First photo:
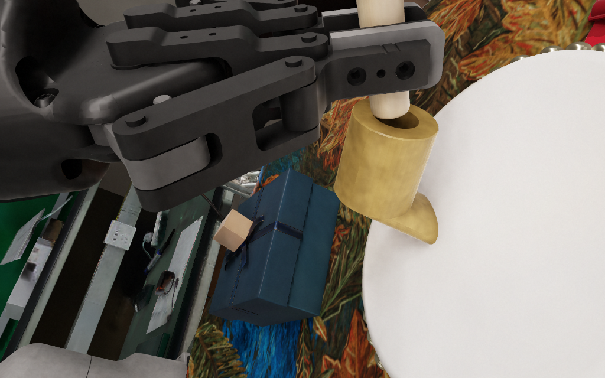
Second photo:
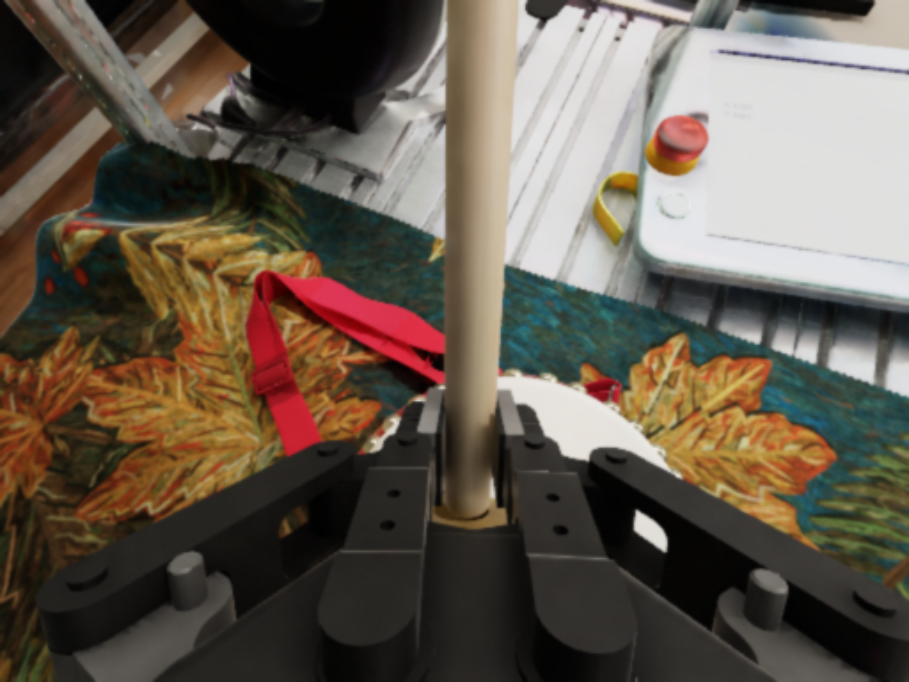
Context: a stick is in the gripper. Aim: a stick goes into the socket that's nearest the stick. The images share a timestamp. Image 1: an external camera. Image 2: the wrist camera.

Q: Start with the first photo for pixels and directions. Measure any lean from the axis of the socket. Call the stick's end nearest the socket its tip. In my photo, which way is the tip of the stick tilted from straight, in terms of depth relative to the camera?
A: Away from the camera

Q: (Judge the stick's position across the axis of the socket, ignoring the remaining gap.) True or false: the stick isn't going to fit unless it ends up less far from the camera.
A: False

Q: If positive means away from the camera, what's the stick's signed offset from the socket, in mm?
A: -3.1 mm

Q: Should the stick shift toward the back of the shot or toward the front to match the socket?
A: Toward the back

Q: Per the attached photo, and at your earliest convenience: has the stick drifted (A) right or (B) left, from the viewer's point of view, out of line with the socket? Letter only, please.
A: B

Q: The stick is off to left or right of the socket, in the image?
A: Left

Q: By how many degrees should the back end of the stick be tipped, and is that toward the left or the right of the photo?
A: 19°, toward the right.

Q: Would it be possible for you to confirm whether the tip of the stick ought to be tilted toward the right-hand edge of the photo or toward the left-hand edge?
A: It ought to be tilted toward the left-hand edge.

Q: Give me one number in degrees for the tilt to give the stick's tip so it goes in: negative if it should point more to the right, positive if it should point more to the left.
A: +19°
